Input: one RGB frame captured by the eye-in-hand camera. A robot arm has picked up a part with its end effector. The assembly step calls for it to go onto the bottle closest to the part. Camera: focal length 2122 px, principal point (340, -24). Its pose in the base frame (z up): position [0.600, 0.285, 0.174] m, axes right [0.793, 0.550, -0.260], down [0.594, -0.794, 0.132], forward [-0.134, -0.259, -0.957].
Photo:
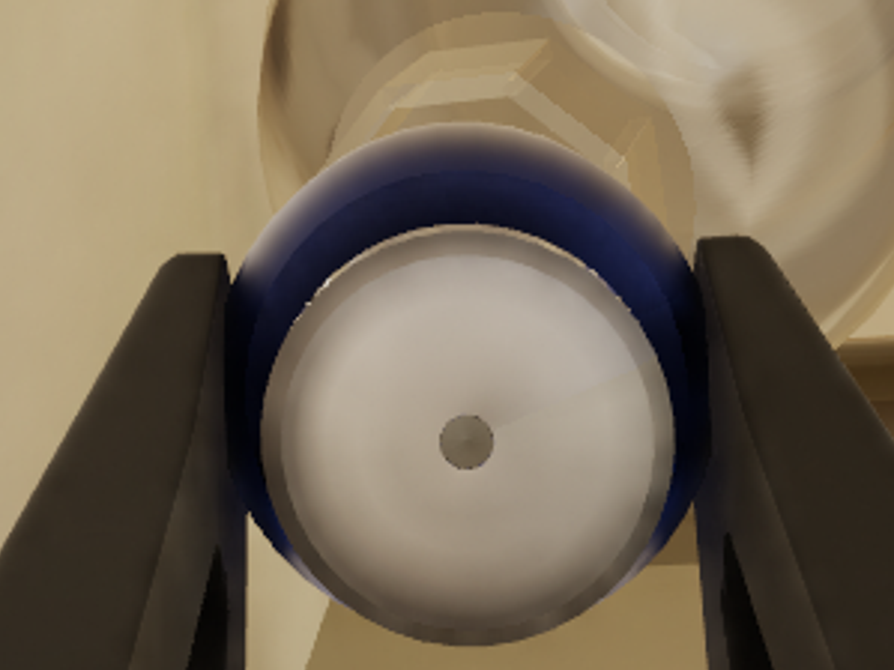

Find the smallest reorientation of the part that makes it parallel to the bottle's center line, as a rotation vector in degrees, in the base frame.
[15, -4, 0]
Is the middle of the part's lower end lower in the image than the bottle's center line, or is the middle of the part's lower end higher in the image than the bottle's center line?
lower
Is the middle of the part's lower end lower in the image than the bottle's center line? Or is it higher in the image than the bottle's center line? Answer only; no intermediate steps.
lower
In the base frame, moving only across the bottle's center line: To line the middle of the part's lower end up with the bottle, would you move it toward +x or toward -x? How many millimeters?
-x, 3.4 mm
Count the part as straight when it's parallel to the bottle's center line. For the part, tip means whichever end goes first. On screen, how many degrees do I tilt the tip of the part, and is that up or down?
10.0°, up
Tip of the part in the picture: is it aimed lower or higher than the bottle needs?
lower
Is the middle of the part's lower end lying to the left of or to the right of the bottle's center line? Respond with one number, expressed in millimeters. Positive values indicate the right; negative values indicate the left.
0.4
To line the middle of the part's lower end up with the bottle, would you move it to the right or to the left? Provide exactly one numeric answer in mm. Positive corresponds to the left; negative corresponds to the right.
0.4
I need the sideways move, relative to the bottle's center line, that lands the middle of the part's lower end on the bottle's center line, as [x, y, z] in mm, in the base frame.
[-3.4, 4.2, 0.0]
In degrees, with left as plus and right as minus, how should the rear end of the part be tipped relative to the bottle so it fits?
+11.8°
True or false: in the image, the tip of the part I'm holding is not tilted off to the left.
False
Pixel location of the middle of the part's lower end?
(463, 348)
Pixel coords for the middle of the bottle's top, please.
(472, 241)
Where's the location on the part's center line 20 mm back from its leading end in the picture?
(465, 405)
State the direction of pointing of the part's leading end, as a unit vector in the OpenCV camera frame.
[0.05, 0.04, 1.00]
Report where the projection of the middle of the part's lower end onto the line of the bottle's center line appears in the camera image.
(458, 258)
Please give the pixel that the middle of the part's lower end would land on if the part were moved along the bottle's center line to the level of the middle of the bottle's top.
(477, 329)
